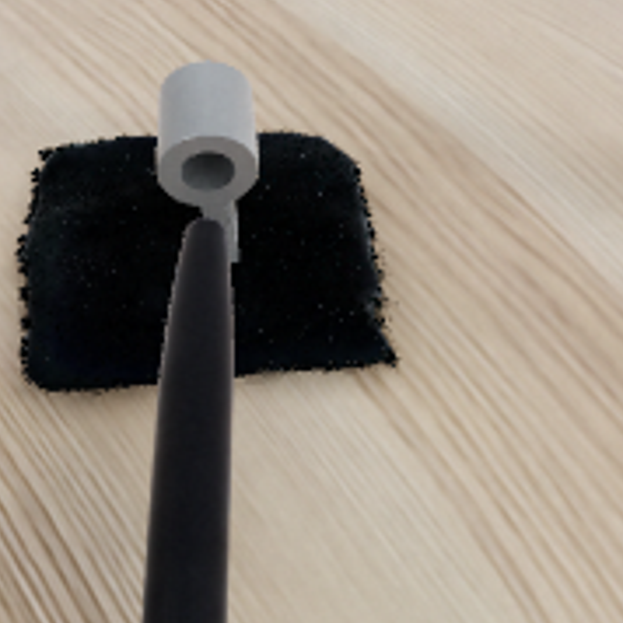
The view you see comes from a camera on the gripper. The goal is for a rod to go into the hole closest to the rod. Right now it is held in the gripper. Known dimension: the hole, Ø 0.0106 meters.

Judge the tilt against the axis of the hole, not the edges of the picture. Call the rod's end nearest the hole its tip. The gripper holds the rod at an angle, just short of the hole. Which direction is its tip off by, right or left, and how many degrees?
Right, 3 degrees
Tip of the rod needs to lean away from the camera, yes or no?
No
